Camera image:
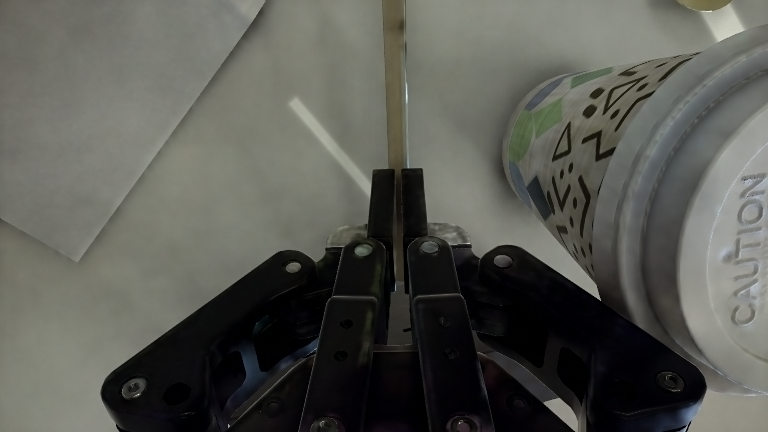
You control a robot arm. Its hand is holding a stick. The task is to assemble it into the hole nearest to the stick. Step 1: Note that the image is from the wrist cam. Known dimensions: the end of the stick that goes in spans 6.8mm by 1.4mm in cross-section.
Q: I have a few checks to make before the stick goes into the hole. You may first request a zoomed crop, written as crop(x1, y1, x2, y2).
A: crop(320, 190, 500, 370)
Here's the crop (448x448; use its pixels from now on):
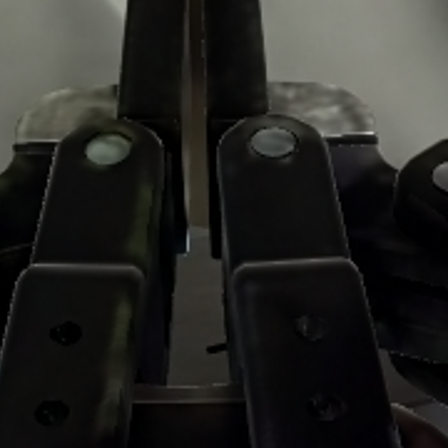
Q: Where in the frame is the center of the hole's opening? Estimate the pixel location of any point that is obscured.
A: (232, 344)
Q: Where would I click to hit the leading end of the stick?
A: (204, 226)
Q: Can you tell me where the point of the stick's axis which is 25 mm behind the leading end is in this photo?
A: (199, 62)
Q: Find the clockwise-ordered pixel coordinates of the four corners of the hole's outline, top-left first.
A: (204, 347), (256, 334), (260, 341), (208, 354)
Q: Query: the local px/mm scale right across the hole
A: 7.0
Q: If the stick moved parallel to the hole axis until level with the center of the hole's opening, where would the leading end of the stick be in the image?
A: (226, 339)
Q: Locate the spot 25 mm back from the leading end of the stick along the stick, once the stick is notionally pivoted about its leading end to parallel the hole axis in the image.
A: (171, 59)
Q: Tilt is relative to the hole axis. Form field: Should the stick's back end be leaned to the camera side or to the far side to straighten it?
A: The back end should be leaned 6.0° to the far side.
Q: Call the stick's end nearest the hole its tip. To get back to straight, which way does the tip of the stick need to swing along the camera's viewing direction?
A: Toward the camera
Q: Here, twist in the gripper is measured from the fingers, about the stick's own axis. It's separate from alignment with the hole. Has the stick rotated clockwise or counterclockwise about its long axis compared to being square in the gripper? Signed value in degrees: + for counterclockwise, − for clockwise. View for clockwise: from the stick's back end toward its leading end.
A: -20.3
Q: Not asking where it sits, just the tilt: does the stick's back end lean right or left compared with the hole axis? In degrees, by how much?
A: Right, 8.4 degrees
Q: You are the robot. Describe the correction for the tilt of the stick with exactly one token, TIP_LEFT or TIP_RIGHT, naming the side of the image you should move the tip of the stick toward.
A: TIP_RIGHT
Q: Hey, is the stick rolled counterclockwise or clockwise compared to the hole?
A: Clockwise
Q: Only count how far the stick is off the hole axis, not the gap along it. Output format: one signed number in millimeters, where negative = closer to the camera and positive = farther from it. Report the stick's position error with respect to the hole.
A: 2
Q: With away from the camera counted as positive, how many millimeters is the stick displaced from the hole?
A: 2 mm
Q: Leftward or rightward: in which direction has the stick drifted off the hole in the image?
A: Leftward
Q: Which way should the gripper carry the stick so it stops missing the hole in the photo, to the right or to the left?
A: It should carry it to the right.
